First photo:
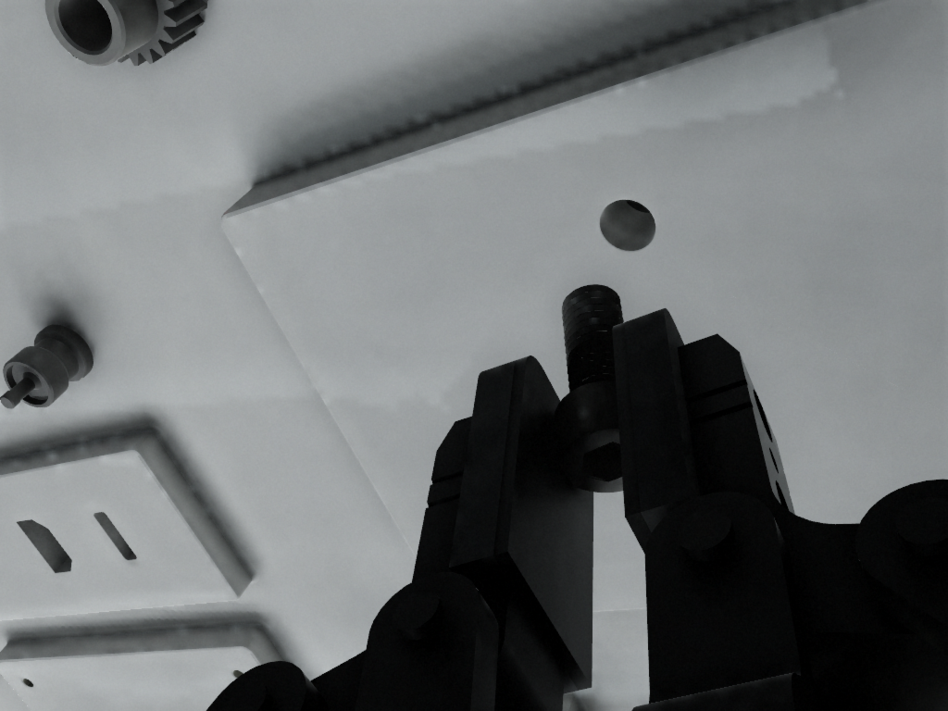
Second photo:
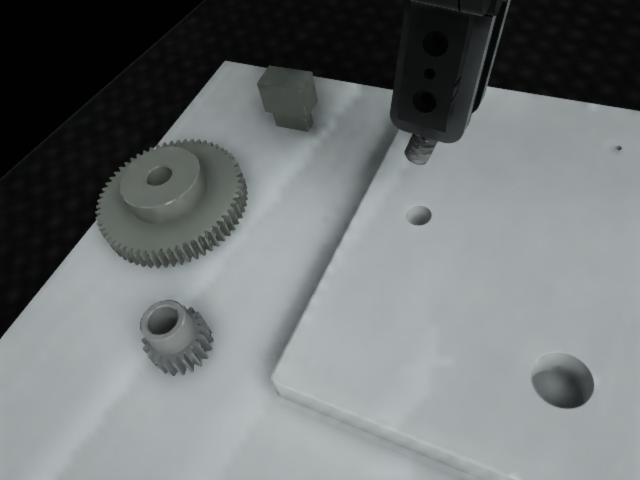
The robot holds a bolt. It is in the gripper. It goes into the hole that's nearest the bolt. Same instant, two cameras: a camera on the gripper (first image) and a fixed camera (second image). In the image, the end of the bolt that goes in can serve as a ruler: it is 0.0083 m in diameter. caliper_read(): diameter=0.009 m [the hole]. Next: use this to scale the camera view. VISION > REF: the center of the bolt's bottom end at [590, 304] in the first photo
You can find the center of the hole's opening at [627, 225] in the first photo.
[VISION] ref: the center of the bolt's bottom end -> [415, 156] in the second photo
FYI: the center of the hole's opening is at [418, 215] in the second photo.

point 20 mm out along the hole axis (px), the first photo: [594, 288]
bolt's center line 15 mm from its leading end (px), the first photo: [600, 383]
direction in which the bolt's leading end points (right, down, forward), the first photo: [-0.01, -0.72, 0.69]
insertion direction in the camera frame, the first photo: [0.35, -0.55, 0.76]
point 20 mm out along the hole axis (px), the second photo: [417, 177]
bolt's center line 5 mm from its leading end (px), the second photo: [421, 145]
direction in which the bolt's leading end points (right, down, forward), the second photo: [-0.24, 0.64, 0.73]
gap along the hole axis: 27 mm
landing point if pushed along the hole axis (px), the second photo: [417, 209]
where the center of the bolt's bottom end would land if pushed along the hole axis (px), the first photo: [637, 215]
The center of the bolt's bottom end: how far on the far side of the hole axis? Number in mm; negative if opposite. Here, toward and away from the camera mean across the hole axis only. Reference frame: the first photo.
-2
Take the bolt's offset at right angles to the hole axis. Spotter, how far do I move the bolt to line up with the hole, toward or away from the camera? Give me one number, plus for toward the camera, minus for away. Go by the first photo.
-2 mm
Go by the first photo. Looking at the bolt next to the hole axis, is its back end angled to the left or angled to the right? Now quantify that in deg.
right, 23°
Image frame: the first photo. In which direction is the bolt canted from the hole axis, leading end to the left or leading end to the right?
left
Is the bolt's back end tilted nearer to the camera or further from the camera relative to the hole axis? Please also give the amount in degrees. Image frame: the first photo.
further, 3°
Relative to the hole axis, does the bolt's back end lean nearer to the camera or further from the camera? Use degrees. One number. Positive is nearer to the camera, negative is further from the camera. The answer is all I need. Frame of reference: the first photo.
-3
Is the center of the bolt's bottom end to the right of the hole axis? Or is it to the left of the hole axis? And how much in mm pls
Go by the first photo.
right, 1 mm
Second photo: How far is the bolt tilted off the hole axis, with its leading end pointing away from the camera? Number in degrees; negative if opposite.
-7
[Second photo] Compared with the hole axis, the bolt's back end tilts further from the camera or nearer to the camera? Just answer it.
further
